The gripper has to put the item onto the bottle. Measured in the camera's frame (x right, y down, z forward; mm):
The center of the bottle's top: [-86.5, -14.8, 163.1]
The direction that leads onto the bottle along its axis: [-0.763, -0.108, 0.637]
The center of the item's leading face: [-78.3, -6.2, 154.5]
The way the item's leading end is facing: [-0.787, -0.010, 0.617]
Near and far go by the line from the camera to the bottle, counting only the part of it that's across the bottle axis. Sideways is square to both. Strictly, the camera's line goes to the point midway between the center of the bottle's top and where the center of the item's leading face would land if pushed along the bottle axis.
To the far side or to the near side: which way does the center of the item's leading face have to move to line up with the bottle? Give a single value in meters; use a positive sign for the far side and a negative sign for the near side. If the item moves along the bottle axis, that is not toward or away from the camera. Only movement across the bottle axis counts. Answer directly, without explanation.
0.0006
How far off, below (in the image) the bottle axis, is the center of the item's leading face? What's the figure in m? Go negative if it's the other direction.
0.0073
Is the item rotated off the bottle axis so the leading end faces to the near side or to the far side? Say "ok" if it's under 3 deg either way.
ok
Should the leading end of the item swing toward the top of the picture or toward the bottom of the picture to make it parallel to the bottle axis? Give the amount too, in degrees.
up, 5.8 deg
